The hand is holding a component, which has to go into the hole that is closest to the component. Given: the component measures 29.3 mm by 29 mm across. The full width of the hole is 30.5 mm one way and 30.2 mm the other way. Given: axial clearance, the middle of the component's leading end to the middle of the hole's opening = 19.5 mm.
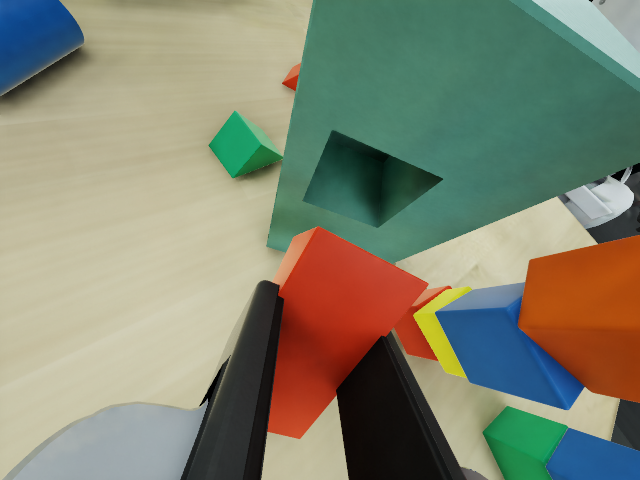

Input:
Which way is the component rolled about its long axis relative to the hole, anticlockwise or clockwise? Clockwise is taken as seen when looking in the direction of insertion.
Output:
Clockwise
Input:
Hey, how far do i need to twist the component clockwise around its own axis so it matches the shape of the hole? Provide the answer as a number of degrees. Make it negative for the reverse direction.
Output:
-5
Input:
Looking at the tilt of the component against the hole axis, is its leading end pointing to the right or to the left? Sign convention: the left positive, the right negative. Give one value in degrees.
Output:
-14
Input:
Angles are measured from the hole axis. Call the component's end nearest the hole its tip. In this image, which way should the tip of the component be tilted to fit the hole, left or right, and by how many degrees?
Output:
Left, 14 degrees
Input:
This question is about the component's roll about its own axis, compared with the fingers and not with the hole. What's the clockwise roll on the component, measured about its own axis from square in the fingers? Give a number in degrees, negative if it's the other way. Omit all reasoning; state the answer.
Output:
-1
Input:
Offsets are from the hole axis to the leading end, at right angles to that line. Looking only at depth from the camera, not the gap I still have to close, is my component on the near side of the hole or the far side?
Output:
It's on the far side.
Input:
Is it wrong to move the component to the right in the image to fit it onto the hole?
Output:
No
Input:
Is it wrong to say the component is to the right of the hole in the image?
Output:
Yes
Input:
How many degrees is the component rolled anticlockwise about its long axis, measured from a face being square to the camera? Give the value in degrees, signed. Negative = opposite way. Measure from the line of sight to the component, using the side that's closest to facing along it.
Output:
-23
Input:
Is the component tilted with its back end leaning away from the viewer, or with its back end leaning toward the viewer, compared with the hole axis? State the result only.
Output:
Away
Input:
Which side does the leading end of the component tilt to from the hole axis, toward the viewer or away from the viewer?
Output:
Toward
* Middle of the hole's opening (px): (361, 191)
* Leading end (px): (349, 255)
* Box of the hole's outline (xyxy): [302, 129, 444, 228]
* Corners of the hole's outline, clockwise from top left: (332, 129), (444, 178), (377, 228), (302, 201)
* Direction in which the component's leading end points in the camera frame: [0.40, -0.90, 0.17]
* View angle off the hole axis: 50 deg
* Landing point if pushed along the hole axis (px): (357, 199)
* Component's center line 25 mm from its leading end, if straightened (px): (334, 356)
